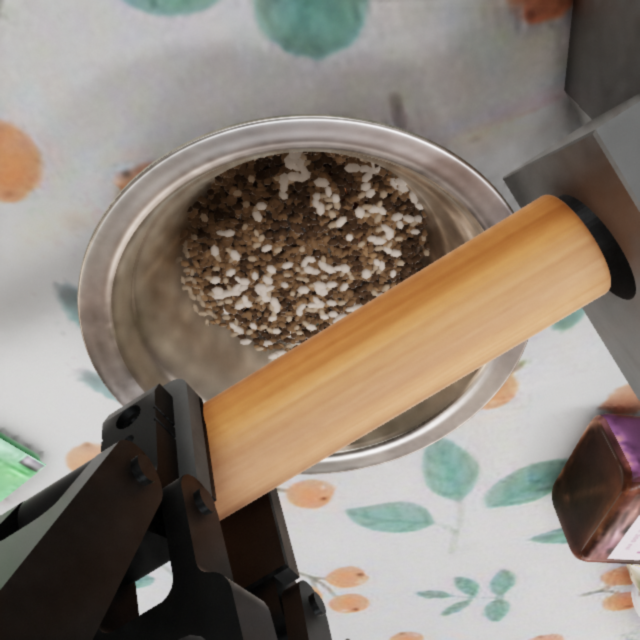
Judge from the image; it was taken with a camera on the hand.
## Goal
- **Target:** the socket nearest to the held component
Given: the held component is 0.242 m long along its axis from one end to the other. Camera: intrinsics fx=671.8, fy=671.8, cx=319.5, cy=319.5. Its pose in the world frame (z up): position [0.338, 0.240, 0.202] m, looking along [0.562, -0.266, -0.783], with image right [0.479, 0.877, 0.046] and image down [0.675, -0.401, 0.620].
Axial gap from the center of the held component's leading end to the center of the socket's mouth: 1.9 mm
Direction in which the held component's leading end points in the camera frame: [0.85, -0.52, -0.10]

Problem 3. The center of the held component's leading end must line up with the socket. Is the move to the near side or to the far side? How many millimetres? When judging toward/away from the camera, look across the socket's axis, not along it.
Near side, 1.5 mm

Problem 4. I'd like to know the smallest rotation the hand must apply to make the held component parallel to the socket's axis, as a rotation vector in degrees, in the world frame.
[-2, 0, 0]

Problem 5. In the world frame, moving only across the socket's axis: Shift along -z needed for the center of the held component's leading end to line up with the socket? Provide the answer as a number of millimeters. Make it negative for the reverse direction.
-3.0

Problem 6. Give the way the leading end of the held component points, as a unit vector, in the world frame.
[0.00, 0.98, -0.21]
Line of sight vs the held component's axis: 74°
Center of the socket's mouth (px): (594, 247)
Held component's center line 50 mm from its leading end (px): (390, 353)
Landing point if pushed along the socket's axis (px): (584, 237)

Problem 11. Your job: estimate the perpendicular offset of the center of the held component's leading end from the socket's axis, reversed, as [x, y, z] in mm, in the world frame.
[1.4, 0.7, 3.0]

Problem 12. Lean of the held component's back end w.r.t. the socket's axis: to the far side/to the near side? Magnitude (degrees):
Far side, 1°
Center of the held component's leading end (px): (577, 241)

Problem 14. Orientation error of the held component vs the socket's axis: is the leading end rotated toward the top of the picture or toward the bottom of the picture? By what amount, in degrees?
Down, 1°

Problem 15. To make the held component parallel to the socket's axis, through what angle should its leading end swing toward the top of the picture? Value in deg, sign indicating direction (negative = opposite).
1
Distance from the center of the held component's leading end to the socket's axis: 3.4 mm
